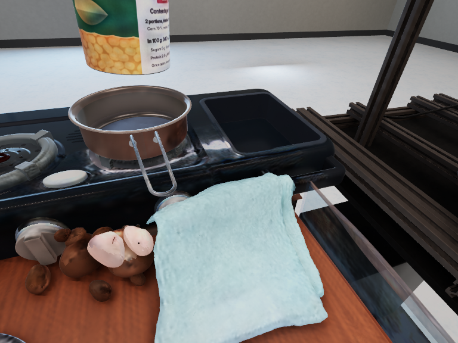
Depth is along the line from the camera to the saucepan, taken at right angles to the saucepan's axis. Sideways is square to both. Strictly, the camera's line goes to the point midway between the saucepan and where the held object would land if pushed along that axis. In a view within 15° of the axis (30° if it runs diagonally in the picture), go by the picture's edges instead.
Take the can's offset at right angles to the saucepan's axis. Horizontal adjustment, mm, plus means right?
-4 mm
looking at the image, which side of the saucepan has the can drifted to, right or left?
right
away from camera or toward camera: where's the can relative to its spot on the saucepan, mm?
away from camera, 19 mm
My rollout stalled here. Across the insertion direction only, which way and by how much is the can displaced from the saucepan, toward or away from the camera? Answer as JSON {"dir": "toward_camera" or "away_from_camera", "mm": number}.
{"dir": "away_from_camera", "mm": 19}
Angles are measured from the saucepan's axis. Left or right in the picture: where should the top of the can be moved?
Left
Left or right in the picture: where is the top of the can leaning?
Right
